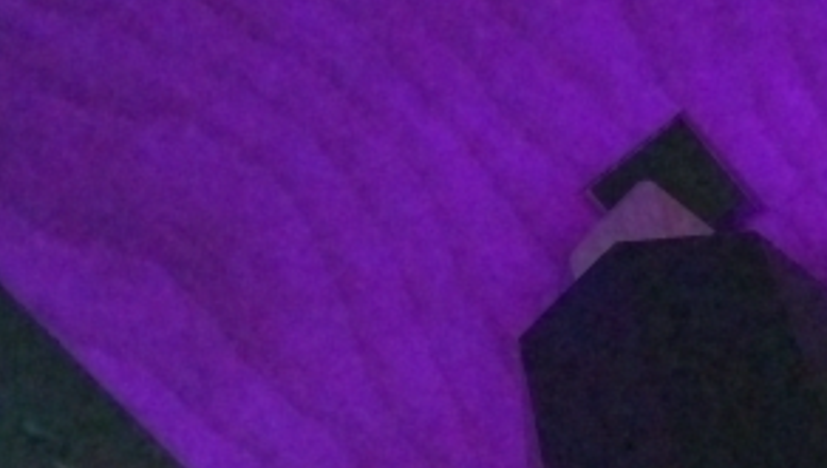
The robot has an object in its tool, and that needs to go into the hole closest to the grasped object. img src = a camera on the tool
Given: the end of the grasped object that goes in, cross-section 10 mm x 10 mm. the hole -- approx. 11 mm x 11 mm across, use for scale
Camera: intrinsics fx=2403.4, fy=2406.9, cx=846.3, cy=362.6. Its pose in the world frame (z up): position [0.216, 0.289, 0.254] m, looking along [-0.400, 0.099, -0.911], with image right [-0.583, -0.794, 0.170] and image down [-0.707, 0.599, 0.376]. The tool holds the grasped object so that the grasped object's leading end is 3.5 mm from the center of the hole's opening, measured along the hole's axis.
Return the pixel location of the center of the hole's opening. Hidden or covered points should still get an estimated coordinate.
[670, 204]
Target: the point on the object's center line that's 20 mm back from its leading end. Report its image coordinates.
[679, 351]
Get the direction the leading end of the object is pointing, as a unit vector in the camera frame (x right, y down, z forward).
[-0.21, -0.53, 0.82]
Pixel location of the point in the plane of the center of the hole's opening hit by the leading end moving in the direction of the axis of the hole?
[639, 215]
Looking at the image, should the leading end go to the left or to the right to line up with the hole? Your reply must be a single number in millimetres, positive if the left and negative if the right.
-2.9
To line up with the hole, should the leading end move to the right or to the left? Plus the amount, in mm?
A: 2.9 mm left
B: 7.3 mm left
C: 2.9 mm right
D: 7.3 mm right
C
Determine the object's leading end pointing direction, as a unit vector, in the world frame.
[0.17, -0.07, -0.98]
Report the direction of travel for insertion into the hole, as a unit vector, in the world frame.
[0.00, 0.00, -1.00]
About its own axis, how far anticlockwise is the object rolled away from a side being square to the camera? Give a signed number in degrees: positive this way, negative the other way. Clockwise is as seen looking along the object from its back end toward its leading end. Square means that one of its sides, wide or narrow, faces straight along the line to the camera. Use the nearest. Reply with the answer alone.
+32.0
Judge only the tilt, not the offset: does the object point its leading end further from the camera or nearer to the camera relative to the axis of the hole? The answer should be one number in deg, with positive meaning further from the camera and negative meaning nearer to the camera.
-10.8
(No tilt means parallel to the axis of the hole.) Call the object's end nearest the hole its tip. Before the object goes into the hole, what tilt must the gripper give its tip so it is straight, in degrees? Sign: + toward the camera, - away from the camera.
-10.8°
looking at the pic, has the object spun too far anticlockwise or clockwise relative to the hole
anticlockwise
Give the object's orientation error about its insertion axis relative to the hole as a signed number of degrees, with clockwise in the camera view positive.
-9.3°
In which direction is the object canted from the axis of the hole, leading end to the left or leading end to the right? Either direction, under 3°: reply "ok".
ok
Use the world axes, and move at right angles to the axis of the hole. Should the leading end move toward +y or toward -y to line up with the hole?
-y
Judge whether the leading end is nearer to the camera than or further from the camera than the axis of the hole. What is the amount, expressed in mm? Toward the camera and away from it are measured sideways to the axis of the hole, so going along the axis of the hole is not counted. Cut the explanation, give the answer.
0.1 mm further
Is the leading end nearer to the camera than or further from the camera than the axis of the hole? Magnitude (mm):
0.1 mm further
